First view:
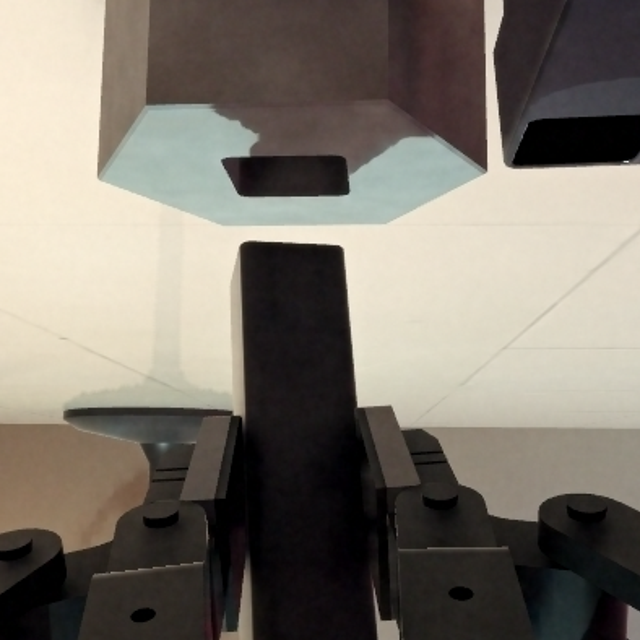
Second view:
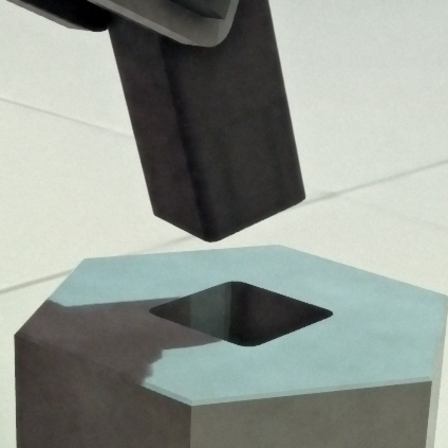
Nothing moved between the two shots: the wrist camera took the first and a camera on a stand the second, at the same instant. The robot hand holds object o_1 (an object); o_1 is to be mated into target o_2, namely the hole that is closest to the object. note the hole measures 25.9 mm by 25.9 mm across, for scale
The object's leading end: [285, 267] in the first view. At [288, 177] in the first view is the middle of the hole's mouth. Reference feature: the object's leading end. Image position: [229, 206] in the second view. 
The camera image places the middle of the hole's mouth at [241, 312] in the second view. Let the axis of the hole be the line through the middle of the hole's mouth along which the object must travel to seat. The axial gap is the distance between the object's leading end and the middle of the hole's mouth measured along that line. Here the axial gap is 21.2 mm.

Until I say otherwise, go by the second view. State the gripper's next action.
Swing the object's rear end 13° right and 8° away from the camera, pivoting on its leading end. Twist it 16° counterclockwise, as seen from its rear end. Move the object 3 mm right and 4 mm away from the camera. Then guide it straight in.

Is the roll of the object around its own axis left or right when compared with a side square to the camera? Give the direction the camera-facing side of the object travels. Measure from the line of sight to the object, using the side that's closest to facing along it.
Right
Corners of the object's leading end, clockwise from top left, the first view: [240, 239], [346, 244], [324, 292], [228, 289]
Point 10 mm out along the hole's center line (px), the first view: [288, 222]
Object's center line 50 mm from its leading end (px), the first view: [298, 504]
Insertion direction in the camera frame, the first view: [0.01, -0.99, 0.14]
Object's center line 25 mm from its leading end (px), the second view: [200, 73]
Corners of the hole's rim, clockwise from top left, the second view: [142, 311], [234, 279], [339, 313], [249, 349]
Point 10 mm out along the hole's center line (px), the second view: [243, 260]
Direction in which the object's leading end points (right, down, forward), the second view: [0.20, 0.84, 0.51]
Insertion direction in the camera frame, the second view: [-0.03, 0.91, 0.41]
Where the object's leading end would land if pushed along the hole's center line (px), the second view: [224, 318]
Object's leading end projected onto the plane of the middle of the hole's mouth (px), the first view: [286, 170]
